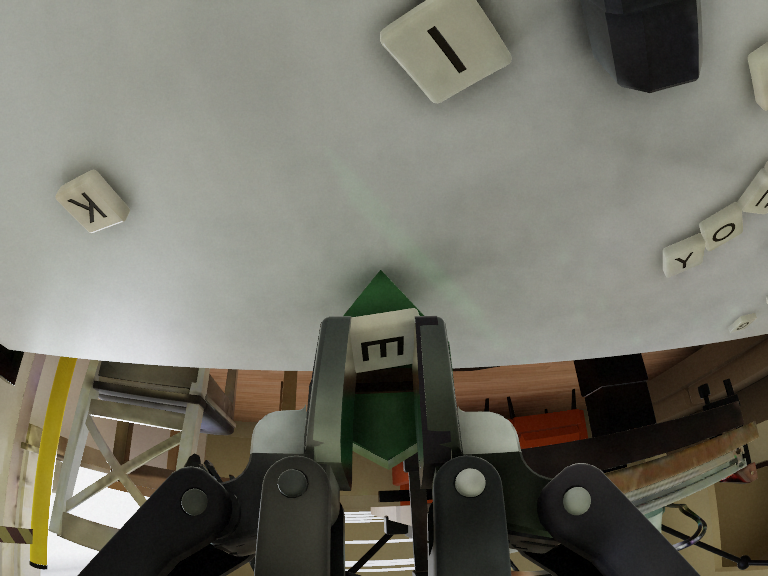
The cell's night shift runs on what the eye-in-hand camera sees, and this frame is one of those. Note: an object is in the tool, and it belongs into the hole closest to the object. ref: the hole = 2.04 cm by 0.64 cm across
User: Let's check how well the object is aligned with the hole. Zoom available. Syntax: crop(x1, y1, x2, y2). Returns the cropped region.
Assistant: crop(330, 300, 470, 440)
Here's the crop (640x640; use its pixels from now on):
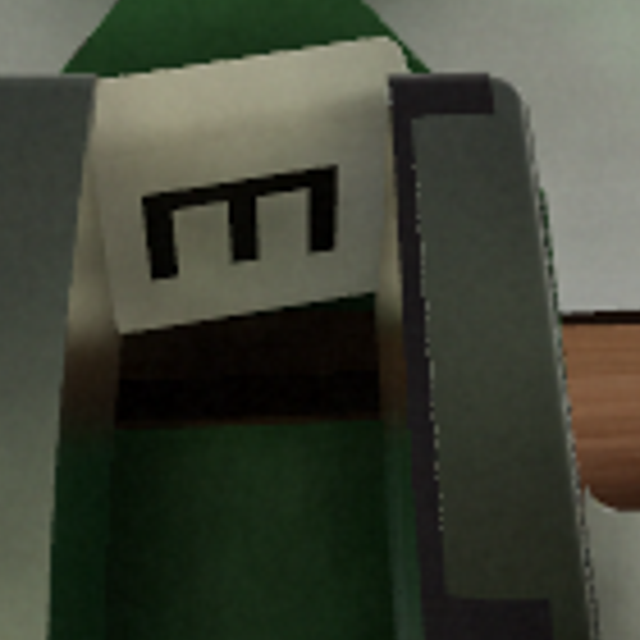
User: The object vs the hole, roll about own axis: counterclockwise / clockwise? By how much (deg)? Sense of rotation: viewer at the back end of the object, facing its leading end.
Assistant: 8.8° counterclockwise
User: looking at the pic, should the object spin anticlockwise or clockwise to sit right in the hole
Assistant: clockwise
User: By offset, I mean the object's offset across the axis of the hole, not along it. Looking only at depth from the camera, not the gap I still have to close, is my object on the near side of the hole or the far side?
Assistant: It's on the far side.
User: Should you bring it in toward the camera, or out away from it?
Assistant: In toward the camera
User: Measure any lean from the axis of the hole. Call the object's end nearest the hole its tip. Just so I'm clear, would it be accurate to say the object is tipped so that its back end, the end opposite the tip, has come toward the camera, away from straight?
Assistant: No
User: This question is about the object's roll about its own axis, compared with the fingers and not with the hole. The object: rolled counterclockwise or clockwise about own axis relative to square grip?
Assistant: Counterclockwise
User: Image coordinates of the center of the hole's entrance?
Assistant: [250, 369]
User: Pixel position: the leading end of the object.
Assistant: [250, 287]
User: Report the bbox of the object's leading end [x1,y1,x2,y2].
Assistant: [95, 232, 407, 343]
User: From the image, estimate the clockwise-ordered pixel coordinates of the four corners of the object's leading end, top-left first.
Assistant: [95, 280], [389, 232], [407, 292], [105, 343]
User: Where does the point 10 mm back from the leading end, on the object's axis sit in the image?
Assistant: [246, 187]
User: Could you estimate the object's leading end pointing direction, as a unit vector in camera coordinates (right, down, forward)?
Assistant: [0.03, 0.72, 0.69]
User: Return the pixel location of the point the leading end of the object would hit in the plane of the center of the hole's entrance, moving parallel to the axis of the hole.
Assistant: [251, 302]
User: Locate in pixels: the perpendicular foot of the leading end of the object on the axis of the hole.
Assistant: [249, 355]
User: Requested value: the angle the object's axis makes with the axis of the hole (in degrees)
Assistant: 14.4
